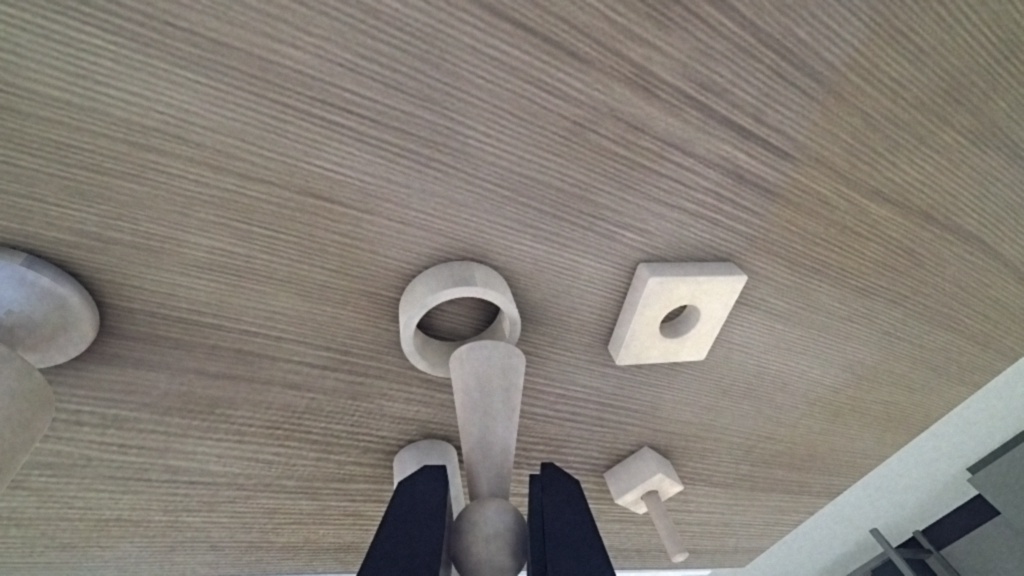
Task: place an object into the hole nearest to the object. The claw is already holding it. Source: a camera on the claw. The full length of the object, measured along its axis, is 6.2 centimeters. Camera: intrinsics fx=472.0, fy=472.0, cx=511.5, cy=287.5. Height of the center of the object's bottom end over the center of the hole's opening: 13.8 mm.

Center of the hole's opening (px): [462, 336]
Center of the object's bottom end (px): [487, 361]
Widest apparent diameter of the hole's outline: 98 px
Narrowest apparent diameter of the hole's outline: 71 px
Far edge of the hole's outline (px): [470, 368]
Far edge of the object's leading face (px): [493, 381]
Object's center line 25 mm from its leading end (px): [488, 436]
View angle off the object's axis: 56°
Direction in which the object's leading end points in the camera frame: [-0.04, -0.73, 0.68]
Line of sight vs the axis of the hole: 43°
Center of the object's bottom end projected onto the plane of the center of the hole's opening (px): [480, 333]

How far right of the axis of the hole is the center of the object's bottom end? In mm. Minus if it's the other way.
6.0

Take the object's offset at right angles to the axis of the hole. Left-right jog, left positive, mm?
6.0 mm

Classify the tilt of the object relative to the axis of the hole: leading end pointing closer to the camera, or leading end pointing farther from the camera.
Closer

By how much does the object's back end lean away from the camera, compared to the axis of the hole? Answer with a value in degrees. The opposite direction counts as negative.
9

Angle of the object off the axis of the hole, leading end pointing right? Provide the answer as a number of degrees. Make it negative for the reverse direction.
11

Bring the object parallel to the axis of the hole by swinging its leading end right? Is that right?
No
